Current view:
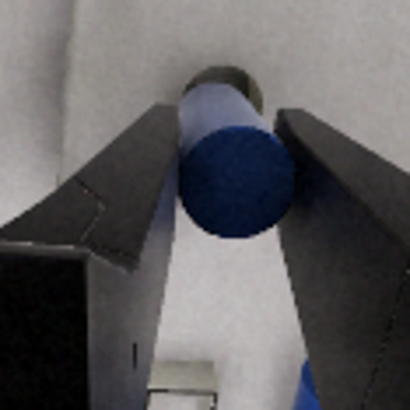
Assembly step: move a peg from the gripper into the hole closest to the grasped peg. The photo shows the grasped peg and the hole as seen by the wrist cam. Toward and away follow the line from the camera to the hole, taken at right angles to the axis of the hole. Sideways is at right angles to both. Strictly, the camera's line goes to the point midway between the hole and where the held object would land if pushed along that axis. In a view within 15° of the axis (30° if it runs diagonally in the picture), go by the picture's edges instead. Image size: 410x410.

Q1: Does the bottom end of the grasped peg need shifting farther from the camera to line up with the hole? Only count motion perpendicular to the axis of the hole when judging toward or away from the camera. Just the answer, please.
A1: No

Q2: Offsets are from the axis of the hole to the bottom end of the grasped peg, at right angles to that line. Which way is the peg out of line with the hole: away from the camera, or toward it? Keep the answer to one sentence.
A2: It is out of line away from the camera.

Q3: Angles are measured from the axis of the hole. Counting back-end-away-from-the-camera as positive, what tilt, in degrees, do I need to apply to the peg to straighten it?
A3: 8.2 degrees

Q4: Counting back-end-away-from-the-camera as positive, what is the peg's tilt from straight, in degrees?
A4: -8.2 degrees
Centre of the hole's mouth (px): [222, 106]
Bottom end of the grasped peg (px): [213, 121]
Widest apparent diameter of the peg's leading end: 79 px
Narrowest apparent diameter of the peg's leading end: 77 px
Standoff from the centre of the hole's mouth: 2 mm
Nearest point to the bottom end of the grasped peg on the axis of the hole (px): [223, 108]
